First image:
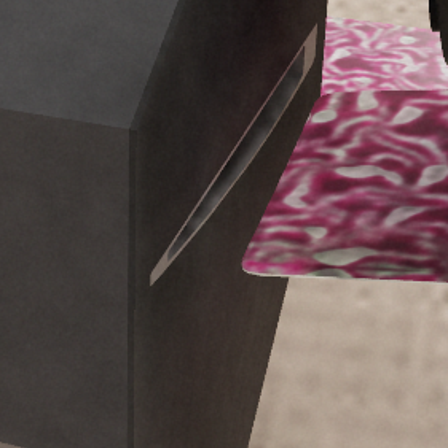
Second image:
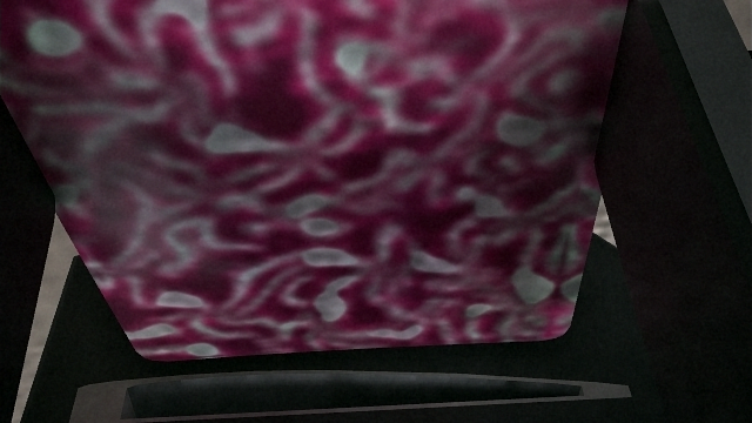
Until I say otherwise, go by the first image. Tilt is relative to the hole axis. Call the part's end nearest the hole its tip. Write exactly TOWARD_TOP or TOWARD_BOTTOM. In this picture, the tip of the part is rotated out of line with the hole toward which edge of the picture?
TOWARD_BOTTOM
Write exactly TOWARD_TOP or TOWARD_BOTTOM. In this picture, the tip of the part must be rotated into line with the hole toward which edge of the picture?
TOWARD_TOP
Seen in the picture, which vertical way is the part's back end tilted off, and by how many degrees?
Up, 8°
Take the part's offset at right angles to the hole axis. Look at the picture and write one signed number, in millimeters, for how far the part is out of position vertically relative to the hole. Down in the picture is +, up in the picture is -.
+1.8 mm
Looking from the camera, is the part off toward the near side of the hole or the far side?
Far side
